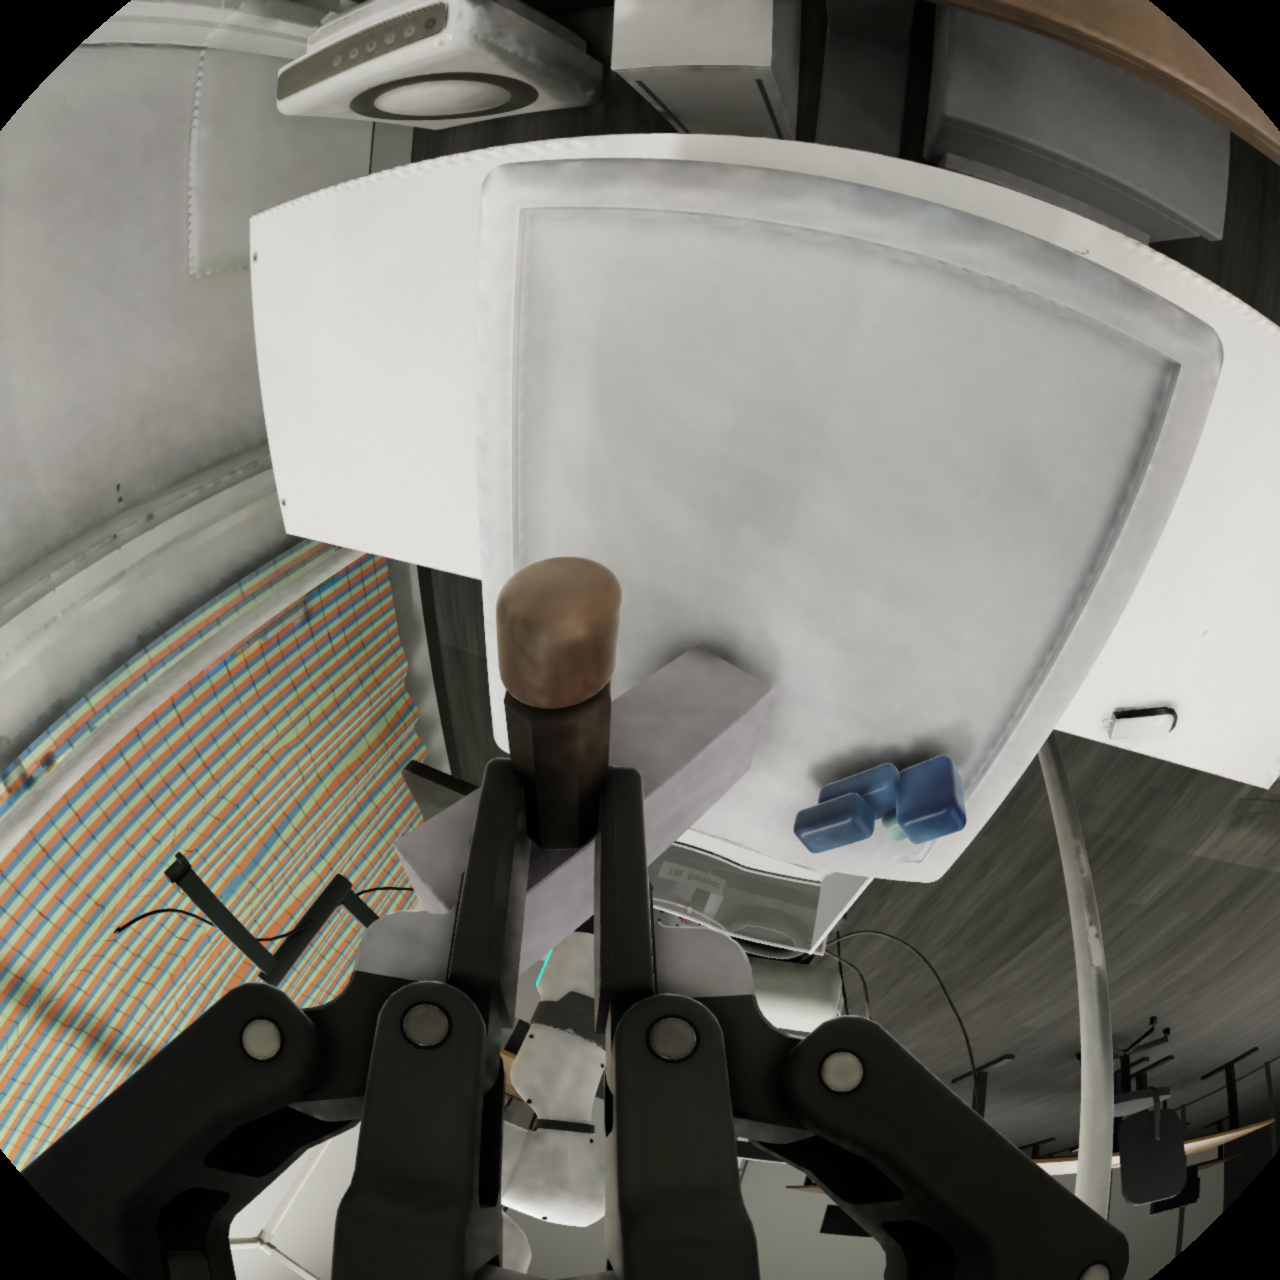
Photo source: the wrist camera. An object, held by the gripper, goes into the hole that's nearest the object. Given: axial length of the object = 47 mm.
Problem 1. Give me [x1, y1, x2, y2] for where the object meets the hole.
[420, 530, 940, 1050]
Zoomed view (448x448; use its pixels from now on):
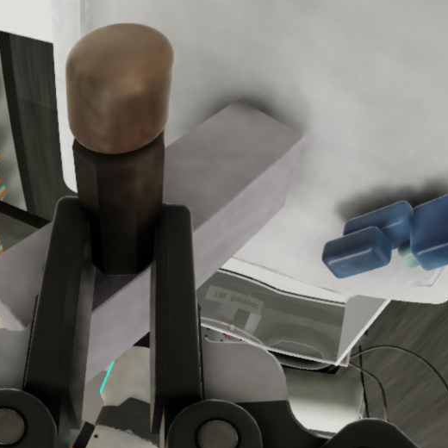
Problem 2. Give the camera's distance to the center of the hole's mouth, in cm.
11.1 cm
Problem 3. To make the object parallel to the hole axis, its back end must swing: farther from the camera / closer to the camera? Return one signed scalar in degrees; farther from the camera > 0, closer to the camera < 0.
0.0
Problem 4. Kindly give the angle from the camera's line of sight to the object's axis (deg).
35.8
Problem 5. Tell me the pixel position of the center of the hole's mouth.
[77, 262]
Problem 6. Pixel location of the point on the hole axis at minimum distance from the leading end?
[72, 234]
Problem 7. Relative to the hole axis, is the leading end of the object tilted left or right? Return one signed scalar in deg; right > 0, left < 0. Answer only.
1.0
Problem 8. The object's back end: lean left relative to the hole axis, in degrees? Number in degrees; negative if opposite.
1.0
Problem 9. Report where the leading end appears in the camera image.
[123, 250]
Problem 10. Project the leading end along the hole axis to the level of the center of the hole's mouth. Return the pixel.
[125, 278]
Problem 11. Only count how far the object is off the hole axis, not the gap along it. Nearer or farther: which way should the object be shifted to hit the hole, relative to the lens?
Farther
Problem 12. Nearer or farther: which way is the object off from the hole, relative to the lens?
Nearer
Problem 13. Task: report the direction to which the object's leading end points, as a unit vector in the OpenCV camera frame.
[-0.06, 0.81, 0.58]
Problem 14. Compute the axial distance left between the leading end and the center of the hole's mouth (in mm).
10.4
